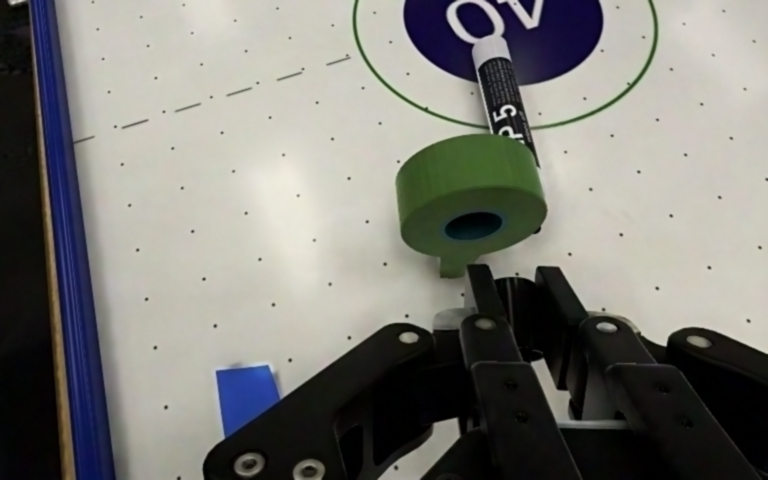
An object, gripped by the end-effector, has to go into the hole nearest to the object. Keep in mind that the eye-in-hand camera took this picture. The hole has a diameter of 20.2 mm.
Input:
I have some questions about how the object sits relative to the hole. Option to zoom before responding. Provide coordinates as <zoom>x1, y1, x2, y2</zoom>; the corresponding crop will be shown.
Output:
<zoom>390, 110, 600, 320</zoom>
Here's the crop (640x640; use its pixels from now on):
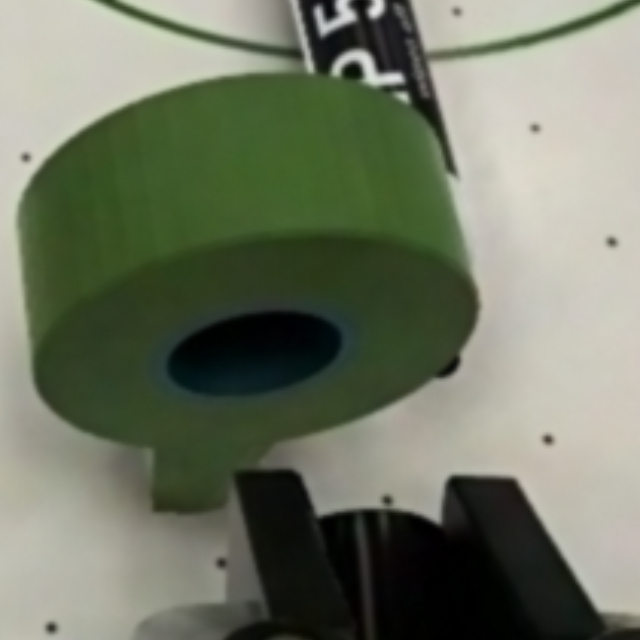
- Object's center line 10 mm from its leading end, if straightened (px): (385, 626)
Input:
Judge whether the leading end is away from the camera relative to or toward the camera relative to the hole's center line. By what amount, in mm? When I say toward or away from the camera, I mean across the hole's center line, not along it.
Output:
Toward, 2.2 mm
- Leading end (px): (366, 536)
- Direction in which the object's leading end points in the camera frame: [0.04, -0.89, 0.45]
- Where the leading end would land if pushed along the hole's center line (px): (324, 333)
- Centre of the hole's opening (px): (254, 355)
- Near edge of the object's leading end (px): (362, 507)
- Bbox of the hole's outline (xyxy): [166, 311, 342, 396]
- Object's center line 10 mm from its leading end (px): (372, 626)
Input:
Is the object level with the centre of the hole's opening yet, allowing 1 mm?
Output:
No
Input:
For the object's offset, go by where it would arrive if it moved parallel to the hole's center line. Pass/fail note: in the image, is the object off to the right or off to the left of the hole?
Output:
Off to the right
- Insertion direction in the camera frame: [-0.08, -0.89, 0.46]
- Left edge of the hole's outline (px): (167, 372)
